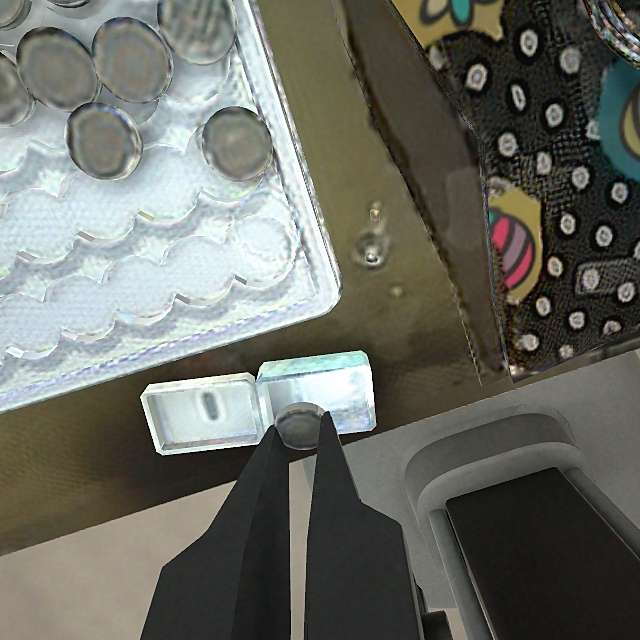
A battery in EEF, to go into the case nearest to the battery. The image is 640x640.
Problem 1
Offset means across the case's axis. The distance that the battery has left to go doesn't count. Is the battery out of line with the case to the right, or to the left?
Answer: left

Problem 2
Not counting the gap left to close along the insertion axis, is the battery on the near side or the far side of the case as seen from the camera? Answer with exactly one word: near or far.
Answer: near

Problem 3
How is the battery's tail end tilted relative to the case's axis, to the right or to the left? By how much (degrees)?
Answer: 0.3° left

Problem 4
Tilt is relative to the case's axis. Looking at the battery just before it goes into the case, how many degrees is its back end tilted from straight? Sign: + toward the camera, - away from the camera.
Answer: -11.5°

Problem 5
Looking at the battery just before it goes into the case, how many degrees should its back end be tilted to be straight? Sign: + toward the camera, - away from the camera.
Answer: +11.5°

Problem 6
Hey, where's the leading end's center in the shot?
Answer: (302, 420)

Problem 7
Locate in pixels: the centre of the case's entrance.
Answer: (317, 404)

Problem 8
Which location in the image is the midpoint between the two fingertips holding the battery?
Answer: (305, 420)

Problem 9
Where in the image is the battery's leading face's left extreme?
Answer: (275, 420)

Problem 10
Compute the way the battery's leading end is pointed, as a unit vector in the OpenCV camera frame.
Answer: [-0.01, -0.52, 0.85]

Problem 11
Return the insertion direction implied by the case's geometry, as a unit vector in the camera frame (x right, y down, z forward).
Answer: [-0.02, -0.34, 0.94]

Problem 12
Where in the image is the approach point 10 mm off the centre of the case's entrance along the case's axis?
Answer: (317, 428)

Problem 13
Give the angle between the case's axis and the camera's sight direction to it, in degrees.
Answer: 30.5

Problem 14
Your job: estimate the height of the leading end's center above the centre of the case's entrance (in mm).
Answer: 13.1

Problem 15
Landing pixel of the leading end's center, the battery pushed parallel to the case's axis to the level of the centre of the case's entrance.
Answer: (303, 389)
